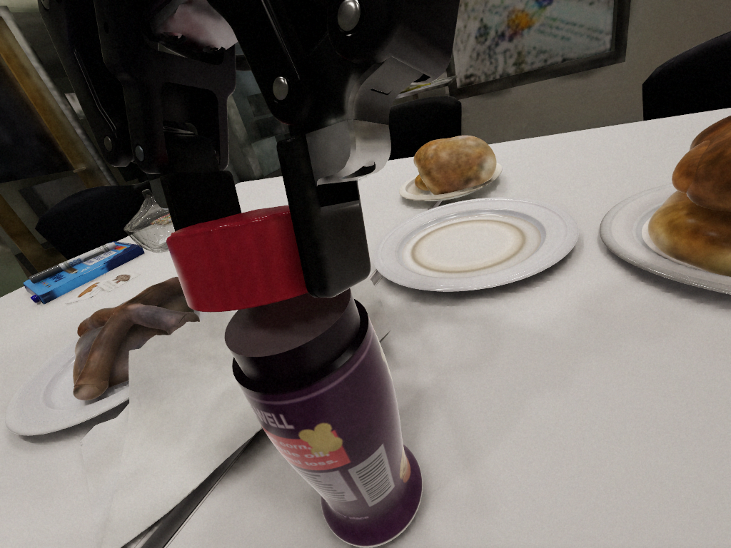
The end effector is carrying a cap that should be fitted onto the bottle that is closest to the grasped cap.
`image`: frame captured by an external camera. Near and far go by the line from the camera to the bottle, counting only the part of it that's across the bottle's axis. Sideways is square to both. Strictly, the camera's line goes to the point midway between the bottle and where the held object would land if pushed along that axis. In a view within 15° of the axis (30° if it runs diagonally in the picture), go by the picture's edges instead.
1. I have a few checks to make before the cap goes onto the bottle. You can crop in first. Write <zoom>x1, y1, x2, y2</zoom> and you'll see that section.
<zoom>170, 210, 410, 450</zoom>
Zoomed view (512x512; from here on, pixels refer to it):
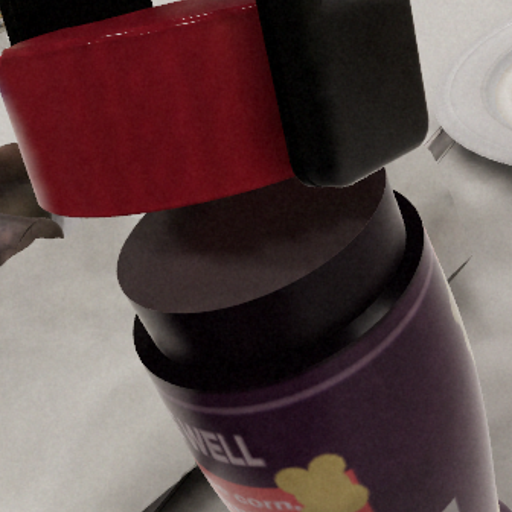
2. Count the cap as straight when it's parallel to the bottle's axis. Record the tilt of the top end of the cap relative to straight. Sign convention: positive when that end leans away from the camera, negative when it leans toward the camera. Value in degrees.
12.0°
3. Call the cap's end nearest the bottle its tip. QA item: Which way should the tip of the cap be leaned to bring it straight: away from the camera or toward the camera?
The tip should be leaned 12.0° away from the camera.
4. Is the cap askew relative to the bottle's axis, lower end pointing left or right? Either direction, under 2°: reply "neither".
Left
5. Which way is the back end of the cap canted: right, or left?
It's canted right.
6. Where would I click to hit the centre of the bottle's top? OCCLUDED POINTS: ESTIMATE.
[252, 211]
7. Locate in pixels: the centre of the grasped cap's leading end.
[225, 150]
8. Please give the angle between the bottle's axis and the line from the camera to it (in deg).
60.6°
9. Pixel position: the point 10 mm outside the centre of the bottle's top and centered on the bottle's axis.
[227, 156]
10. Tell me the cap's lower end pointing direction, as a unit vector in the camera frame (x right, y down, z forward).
[0.18, 0.95, 0.25]
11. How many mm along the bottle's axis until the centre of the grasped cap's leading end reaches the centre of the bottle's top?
11.0 mm
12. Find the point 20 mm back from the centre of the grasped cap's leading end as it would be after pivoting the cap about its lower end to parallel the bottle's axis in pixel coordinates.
[166, 23]
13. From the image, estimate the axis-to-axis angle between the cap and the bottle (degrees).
15.4°
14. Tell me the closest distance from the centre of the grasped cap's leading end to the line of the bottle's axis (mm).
0.3 mm
